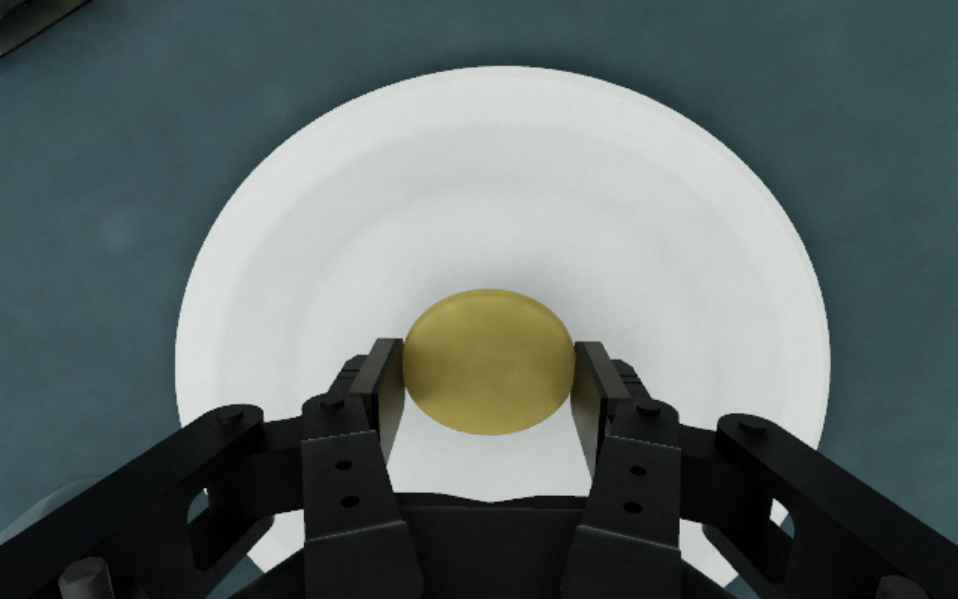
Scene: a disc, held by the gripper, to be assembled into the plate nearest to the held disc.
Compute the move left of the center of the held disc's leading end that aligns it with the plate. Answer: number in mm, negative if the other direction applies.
-3.1
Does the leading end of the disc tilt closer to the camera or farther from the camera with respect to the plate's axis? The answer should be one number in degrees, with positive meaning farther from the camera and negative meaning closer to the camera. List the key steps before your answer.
Leading end at [488, 360]
10 mm back along its center line: [488, 383]
If it were straight, that would be at [488, 374]
The difference has a component of 8.7 px farther from the camera
At about 3.4 px/mm, that's 8.7 / 3.4 = 2.6 mm
Its tail end leans asin(2.6 / 10) = 15° that way, so its leading end points closer to the camera
Answer: -15
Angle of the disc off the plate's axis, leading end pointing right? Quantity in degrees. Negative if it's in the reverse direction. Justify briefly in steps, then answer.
Leading end at [488, 360]
10 mm back along its center line: [488, 383]
If it were straight, that would be at [488, 374]
The difference has a component of 0.9 px left
At about 3.7 px/mm, that's 0.9 / 3.7 = 0.2 mm
Its tail end leans asin(0.2 / 10) = 1° that way, so its leading end points right
Answer: 1
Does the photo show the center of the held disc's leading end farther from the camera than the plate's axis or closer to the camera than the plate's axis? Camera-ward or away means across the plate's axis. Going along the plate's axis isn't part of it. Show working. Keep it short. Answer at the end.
Leading end at [488, 360], plate at [501, 418]
Gap along the axis ≈ 7.5 mm
Pushed straight in, it lands at [488, 350]
Its miss has a component of 68.0 px closer to the camera
Scale that way ≈ 3.0 px/mm
Offset = 68.0 / 3.0 = 22.7 mm
Answer: closer
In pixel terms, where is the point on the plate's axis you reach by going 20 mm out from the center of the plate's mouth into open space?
[503, 453]
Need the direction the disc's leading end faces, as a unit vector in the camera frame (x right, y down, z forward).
[0.02, -0.52, 0.85]
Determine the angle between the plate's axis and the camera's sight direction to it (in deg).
29°
